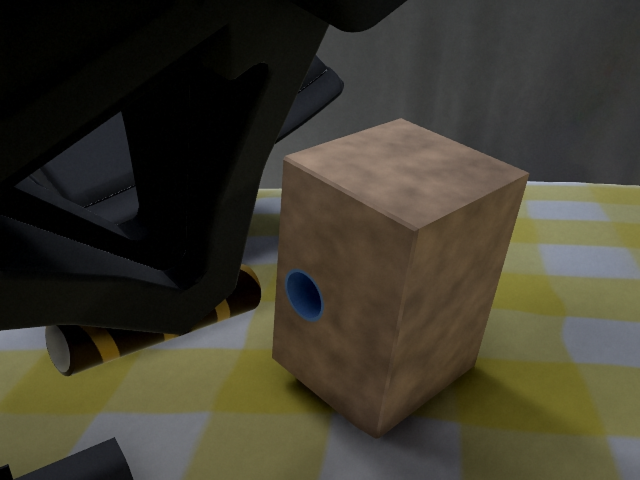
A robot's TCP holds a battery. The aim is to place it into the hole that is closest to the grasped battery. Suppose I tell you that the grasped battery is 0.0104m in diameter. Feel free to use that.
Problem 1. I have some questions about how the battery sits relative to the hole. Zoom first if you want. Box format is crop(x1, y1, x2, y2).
crop(160, 140, 370, 350)
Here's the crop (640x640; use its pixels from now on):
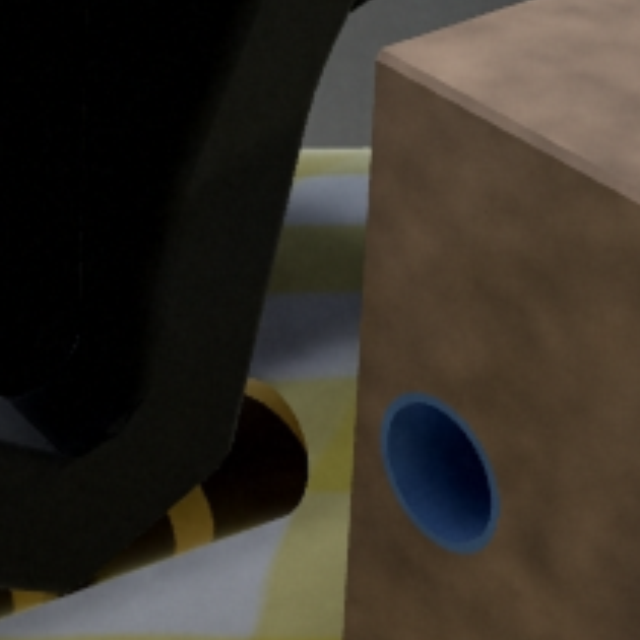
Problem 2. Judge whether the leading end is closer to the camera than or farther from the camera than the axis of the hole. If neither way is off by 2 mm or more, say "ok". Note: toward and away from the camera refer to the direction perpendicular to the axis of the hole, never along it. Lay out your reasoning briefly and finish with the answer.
Leading end at (275, 443), hole at (438, 473)
Gap along the axis ≈ 14.3 mm
Pushed straight in, it lands at (421, 375)
Its miss has a component of 28.1 px closer to the camera
Scale that way ≈ 7.48 px/mm
Offset = 28.1 / 7.48 = 3.8 mm
So: Closer
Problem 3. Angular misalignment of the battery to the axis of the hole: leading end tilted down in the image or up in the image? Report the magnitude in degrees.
Down, 5°
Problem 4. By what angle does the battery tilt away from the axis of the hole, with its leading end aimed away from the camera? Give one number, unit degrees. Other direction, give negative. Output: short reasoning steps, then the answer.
If it were straight, the battery would be seen about 59° from end-on
It's seen about 51° from end-on
Its back end leans 59 - 51 = 8° closer to the camera, so its leading end points farther from the camera
So: +8
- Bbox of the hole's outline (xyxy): [387, 403, 491, 543]
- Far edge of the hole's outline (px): (399, 491)
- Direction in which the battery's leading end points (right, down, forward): [0.67, -0.19, 0.72]
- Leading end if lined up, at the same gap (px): (296, 546)
